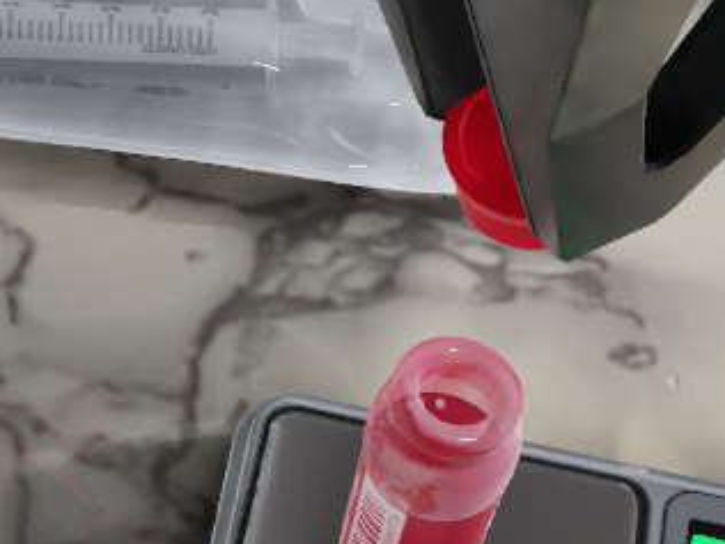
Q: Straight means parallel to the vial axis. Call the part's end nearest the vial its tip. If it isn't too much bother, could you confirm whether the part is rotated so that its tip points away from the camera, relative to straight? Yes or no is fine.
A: Yes
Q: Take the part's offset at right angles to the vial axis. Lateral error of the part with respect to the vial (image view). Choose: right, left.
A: Right
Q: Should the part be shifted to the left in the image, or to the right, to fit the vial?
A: It should be shifted to the left.
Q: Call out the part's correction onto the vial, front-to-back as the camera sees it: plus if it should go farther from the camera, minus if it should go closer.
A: -3.6 mm
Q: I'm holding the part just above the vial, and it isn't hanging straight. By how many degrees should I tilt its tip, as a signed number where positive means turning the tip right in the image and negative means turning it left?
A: -9.1°
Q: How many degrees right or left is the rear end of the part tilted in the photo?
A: 9.1° left.
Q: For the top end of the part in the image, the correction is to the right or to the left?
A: right
